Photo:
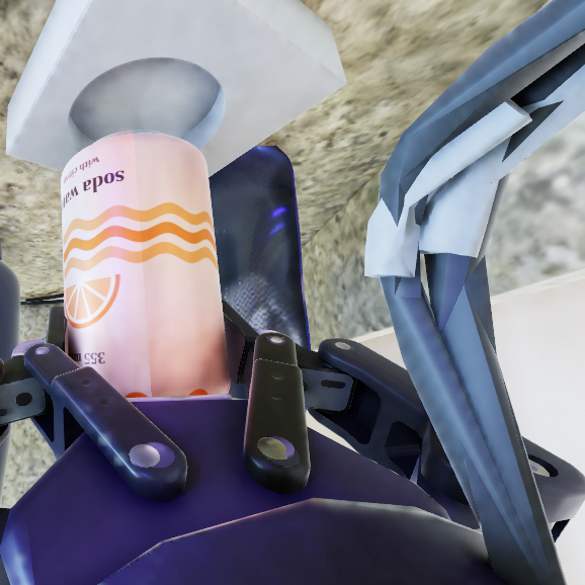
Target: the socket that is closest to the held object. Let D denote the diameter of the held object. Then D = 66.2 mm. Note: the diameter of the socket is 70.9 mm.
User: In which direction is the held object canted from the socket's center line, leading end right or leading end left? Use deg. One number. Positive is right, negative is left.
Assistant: 0

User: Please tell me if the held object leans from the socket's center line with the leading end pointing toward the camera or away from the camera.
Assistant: toward

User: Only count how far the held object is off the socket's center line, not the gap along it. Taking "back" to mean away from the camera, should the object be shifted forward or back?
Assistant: forward
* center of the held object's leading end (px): [131, 158]
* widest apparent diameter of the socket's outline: 160 px
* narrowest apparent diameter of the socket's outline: 111 px
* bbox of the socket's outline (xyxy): [67, 57, 225, 172]
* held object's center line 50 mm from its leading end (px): [137, 262]
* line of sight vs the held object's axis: 60 degrees
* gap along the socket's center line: 12.6 mm
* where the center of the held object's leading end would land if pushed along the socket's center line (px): [129, 136]
